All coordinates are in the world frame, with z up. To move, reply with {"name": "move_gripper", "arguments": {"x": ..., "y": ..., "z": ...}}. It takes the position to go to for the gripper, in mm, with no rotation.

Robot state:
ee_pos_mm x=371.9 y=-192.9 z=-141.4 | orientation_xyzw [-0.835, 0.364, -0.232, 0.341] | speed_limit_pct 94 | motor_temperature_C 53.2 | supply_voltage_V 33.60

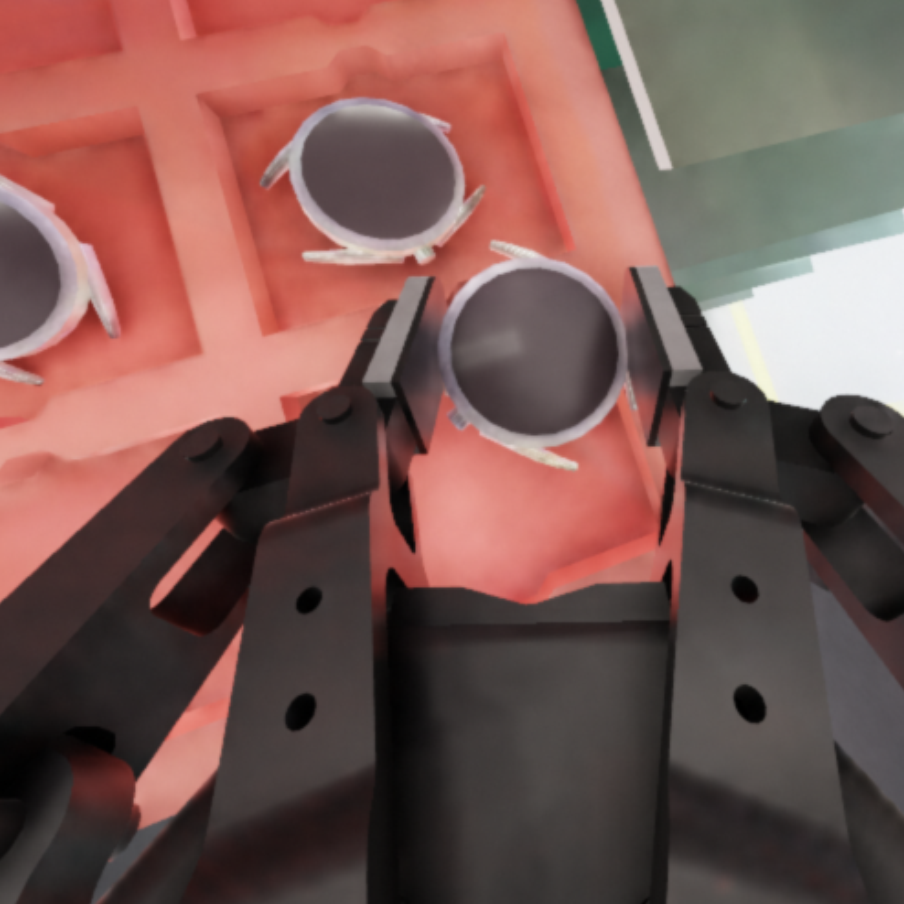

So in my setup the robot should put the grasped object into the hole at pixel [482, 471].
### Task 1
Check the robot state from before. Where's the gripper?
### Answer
x=371.9 y=-192.9 z=-141.4
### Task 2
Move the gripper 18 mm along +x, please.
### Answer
{"name": "move_gripper", "arguments": {"x": 389.9, "y": -192.9, "z": -141.4}}
